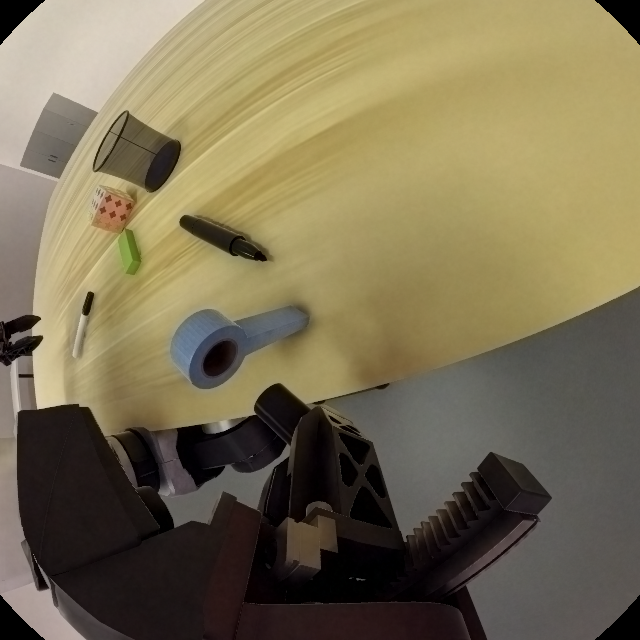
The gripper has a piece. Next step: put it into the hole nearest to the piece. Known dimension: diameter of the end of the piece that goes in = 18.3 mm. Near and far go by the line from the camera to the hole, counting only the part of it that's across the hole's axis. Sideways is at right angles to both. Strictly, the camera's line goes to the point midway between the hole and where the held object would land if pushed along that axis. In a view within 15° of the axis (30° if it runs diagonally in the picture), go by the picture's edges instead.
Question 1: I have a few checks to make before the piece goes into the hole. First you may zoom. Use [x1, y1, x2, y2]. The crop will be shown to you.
[180, 300, 350, 470]
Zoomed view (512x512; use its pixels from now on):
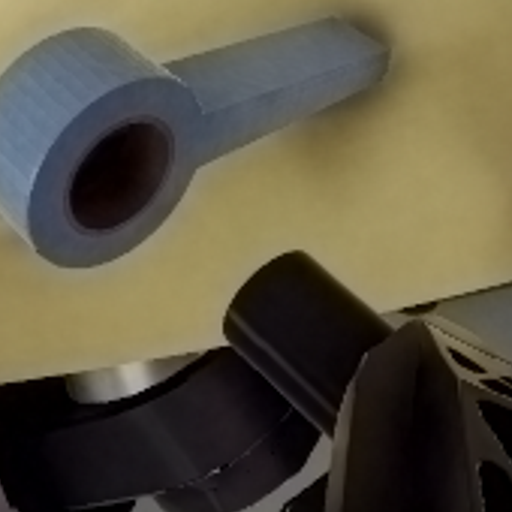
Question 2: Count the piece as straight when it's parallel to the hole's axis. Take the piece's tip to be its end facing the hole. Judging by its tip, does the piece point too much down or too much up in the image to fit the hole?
up
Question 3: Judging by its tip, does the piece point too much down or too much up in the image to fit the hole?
up
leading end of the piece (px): [266, 296]
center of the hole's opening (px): [121, 177]
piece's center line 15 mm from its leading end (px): [336, 359]
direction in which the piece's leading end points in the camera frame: [-0.74, -0.50, 0.45]
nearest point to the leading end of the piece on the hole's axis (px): [260, 295]
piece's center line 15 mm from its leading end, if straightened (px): [341, 354]
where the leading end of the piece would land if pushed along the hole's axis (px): [127, 179]
